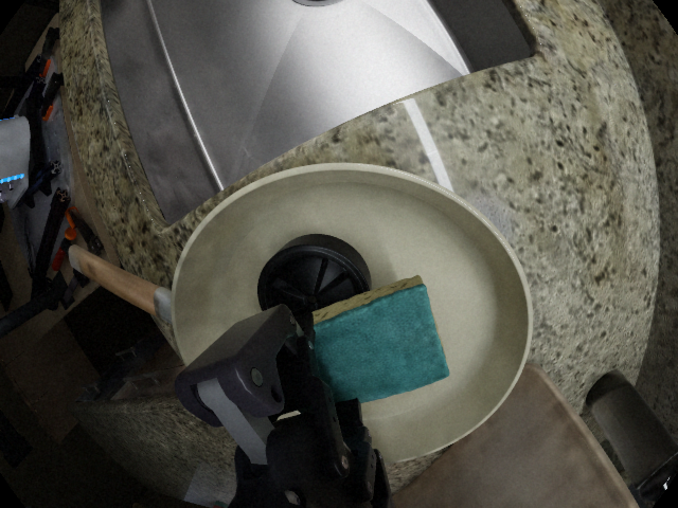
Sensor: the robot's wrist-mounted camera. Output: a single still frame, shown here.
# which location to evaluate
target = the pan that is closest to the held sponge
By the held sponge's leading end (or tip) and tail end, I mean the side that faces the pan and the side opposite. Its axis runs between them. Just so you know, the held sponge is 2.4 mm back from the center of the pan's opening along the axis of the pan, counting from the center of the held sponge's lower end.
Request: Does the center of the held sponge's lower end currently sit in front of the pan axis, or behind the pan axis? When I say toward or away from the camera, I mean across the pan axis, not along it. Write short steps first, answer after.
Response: Leading end at [350, 347], pan at [341, 374]
Gap along the axis ≈ 2.4 mm
Pushed straight in, it lands at [350, 345]
Its miss has a component of 29.8 px toward the viewer
Scale that way ≈ 1.06 px/mm
Offset = 29.8 / 1.06 = 28.1 mm
=> In front
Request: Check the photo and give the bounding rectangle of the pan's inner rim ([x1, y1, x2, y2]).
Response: [173, 170, 527, 464]
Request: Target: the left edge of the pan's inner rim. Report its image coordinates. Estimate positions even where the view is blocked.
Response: [177, 335]
